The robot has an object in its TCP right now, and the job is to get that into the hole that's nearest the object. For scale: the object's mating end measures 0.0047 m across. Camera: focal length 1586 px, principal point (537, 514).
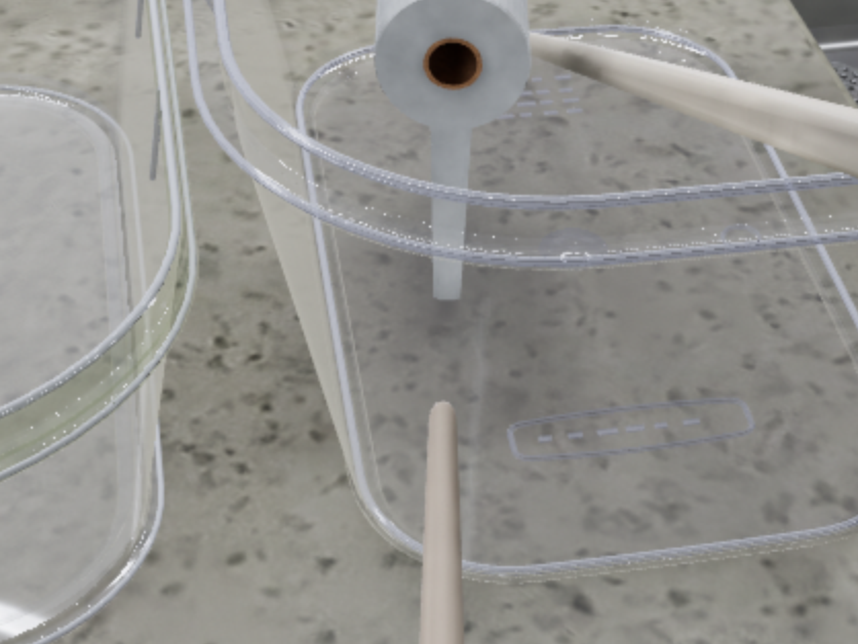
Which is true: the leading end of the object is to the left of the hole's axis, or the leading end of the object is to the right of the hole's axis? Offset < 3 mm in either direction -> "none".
none
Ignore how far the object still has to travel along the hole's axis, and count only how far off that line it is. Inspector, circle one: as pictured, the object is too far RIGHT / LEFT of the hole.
Left
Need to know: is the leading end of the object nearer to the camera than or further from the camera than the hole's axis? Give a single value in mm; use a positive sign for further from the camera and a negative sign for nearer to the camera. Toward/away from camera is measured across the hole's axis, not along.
+2
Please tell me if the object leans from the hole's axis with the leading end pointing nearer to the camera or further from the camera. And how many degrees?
further, 1 degree
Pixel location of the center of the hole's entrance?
(452, 64)
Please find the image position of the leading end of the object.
(442, 406)
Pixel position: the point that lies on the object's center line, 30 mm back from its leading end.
(442, 582)
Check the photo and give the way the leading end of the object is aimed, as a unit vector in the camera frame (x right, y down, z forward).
[-0.04, -0.72, 0.69]
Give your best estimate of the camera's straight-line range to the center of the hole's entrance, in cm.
26.4 cm
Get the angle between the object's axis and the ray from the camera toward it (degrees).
42 degrees
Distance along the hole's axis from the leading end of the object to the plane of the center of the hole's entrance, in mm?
77 mm
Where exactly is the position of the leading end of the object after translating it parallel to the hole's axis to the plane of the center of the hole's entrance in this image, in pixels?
(442, 76)
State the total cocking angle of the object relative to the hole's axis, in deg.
1 degree
